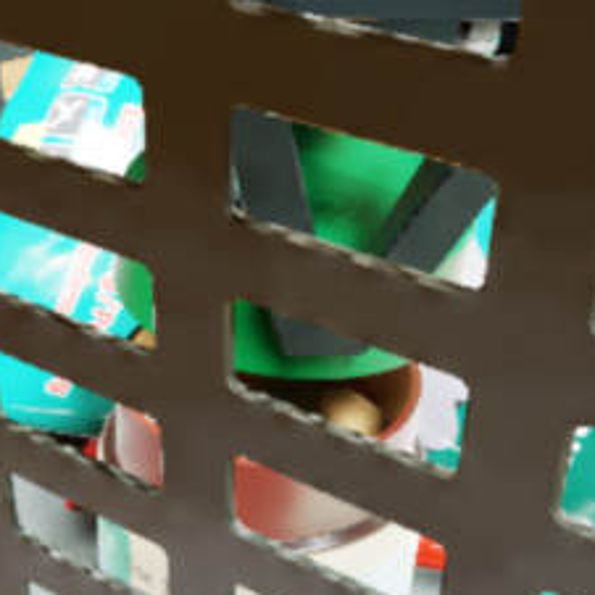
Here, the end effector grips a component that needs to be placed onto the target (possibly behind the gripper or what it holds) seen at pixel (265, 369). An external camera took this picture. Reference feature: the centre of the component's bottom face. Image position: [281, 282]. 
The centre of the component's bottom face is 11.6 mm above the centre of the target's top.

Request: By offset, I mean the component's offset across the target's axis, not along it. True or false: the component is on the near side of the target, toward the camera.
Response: False

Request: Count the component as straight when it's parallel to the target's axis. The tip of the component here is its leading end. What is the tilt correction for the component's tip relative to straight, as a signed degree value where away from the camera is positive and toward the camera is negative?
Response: +3°

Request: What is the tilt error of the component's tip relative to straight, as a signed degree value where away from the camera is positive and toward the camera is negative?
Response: -3°

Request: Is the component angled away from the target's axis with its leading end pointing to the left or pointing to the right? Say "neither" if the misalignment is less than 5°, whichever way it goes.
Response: neither
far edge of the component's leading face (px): [286, 204]
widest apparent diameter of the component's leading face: 345 px
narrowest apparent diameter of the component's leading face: 173 px
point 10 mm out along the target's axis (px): [268, 328]
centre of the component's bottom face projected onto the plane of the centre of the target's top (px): [277, 330]
